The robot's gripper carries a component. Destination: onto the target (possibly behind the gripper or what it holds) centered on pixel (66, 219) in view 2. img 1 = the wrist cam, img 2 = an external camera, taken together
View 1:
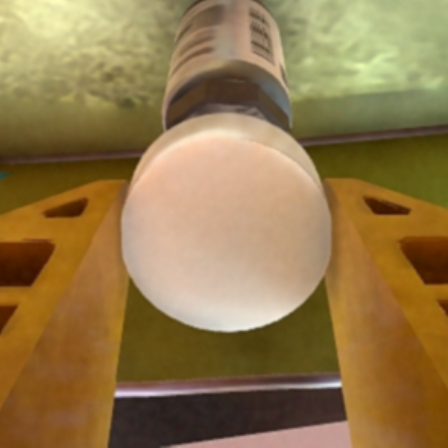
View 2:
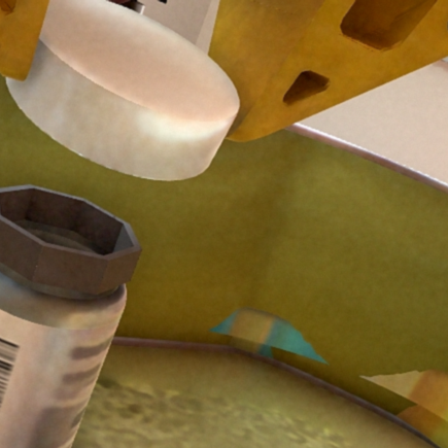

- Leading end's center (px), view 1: (225, 203)
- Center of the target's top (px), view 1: (226, 150)
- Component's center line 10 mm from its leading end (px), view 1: (225, 237)
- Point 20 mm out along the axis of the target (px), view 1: (225, 224)
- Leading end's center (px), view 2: (113, 114)
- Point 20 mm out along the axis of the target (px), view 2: (102, 108)
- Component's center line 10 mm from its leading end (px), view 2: (138, 55)
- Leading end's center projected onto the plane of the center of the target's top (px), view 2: (73, 234)
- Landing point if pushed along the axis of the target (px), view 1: (226, 128)
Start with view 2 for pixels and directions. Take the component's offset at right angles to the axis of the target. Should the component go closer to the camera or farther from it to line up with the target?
Farther
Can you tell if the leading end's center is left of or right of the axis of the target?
Right
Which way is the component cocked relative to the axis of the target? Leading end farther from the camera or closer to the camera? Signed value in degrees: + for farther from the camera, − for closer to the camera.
13.6
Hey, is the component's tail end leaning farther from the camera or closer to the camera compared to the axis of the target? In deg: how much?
Closer, 13.6 degrees
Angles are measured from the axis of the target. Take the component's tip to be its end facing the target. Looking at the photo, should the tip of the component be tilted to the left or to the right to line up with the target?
To the right.
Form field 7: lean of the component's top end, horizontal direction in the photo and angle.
Right, 4.0°
